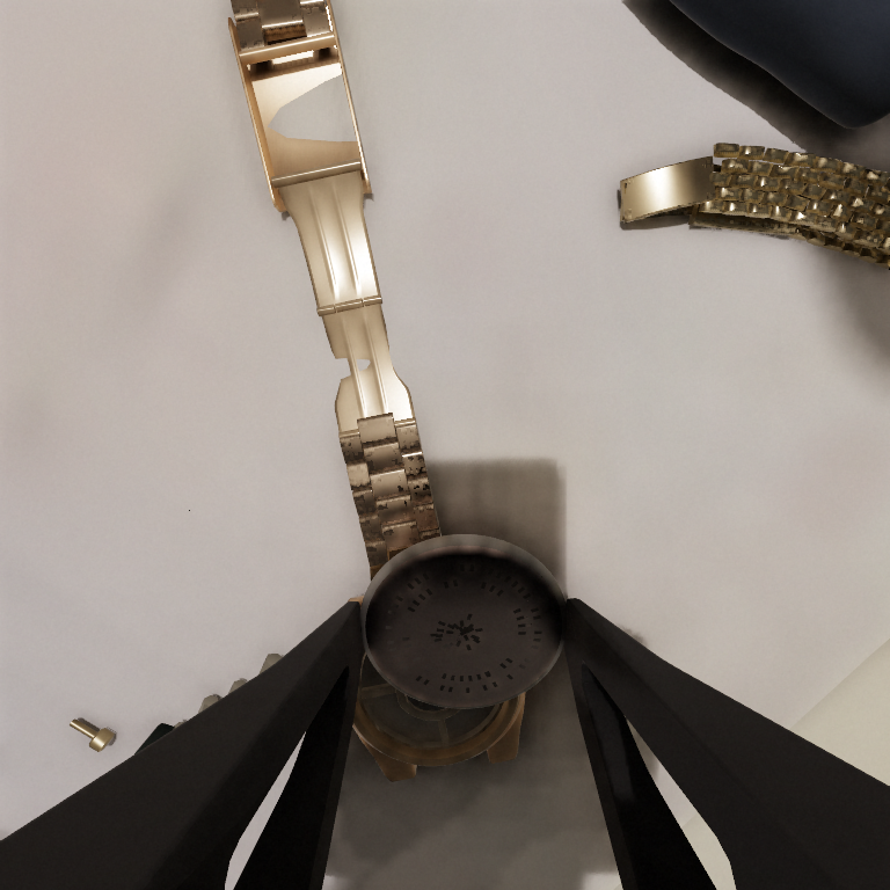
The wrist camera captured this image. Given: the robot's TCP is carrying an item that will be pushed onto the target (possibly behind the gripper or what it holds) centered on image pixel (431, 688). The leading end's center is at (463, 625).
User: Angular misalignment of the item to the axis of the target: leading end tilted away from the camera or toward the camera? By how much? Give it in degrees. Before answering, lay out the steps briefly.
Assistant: If it were straight, the item would be seen about 31° from end-on
It's seen about 41° from end-on
Its rear end leans 41 - 31 = 10° away from the camera, so its leading end points toward the camera
=> 10° toward
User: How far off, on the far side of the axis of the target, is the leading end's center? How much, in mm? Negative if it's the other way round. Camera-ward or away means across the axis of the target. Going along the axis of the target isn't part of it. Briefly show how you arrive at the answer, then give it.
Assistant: Leading end at (463, 625), target at (431, 688)
Gap along the axis ≈ 9.9 mm
Pushed straight on, it lands at (461, 605)
Its miss has a component of 83.6 px toward the camera
Scale that way ≈ 3.28 px/mm
Offset = 83.6 / 3.28 = 25.5 mm
=> -25.5
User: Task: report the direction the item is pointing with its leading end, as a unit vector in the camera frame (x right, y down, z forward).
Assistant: [0.01, -0.30, 0.95]
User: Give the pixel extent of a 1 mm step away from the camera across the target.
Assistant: 3.2
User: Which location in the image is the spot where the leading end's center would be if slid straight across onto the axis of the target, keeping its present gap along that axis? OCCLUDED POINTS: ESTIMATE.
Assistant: (429, 715)
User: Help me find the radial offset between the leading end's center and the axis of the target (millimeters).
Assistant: 26.9
